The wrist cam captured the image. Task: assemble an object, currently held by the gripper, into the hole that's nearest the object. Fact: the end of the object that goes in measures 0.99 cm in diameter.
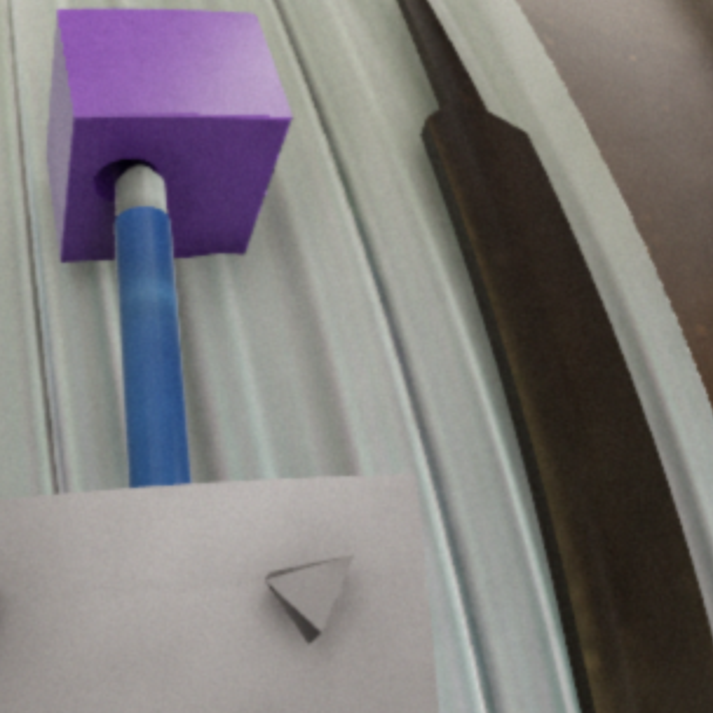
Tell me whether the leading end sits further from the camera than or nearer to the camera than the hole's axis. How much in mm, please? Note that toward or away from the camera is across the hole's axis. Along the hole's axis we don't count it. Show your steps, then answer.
Leading end at (138, 173), hole at (126, 181)
Gap along the axis ≈ 2.5 mm
Pushed straight in, it lands at (137, 164)
Its miss has a component of 14.7 px nearer to the camera
Scale that way ≈ 3.5 px/mm
Offset = 14.7 / 3.5 = 4.2 mm
Answer: 4.2 mm nearer
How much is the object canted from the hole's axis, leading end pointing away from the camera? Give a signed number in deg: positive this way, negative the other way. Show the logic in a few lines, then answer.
If it were straight, the object would be seen about 46° from end-on
It's seen about 50° from end-on
Its tail end leans 50 - 46 = 4° further from the camera, so its leading end points nearer to the camera
Answer: -4
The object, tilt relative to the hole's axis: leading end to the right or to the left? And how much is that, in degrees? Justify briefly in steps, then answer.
Leading end at (138, 173)
50 mm back along its center line: (155, 405)
If it were straight, that would be at (181, 393)
The difference has a component of 28.6 px to the left
At about 6.21 px/mm, that's 28.6 / 6.21 = 4.6 mm
Its tail end leans asin(4.6 / 50) = 5° that way, so its leading end points to the right
Answer: 5 deg right
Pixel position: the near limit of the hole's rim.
(122, 158)
